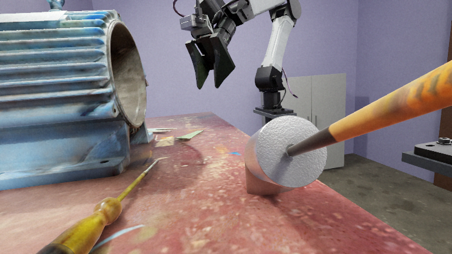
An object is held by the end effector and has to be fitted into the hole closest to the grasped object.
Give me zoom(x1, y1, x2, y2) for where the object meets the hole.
zoom(230, 100, 330, 200)
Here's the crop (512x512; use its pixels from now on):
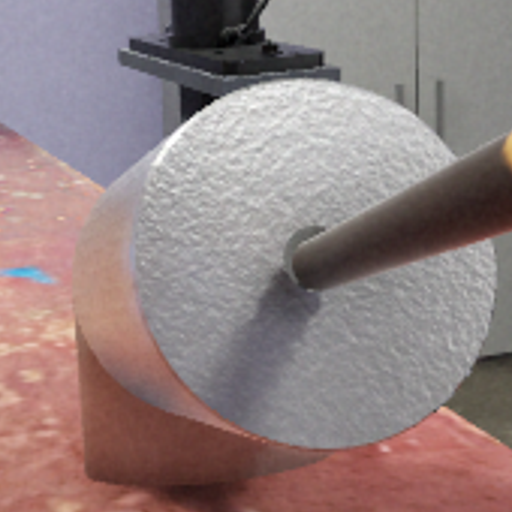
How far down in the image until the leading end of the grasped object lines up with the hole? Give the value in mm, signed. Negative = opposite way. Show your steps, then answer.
Leading end at (311, 268), hole at (316, 258)
Gap along the axis ≈ 1.2 mm
Pushed straight in, it lands at (308, 268)
Its miss has a component of 8.4 px down in the image
Scale that way ≈ 7.72 px/mm
Offset = 8.4 / 7.72 = 1.1 mm
Final answer: -1.1
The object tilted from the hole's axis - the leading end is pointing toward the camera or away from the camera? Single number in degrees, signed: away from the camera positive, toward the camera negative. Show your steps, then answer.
If it were straight, the object would be seen about 20° from end-on
It's seen about 25° from end-on
Its tail end leans 25 - 20 = 5° away from the camera, so its leading end points toward the camera
Final answer: -5
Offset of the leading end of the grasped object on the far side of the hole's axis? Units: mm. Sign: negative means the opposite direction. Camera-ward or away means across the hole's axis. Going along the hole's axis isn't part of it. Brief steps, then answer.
Leading end at (311, 268), hole at (316, 258)
Gap along the axis ≈ 1.2 mm
Pushed straight in, it lands at (308, 268)
Its miss has a component of 10.5 px toward the camera
Scale that way ≈ 7.41 px/mm
Offset = 10.5 / 7.41 = 1.4 mm
Final answer: -1.4
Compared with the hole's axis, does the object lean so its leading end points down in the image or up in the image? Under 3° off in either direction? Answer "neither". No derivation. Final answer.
Down
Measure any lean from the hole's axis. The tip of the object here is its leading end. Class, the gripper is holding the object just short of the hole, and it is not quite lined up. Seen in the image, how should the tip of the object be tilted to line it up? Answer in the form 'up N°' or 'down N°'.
up 6°
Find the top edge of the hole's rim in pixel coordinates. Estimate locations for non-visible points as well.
(308, 225)
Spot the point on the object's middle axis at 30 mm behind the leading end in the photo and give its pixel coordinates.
(425, 219)
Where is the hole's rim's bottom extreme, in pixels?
(324, 292)
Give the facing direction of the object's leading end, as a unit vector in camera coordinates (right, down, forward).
[-0.10, 0.28, 0.95]
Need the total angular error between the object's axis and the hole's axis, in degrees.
7°
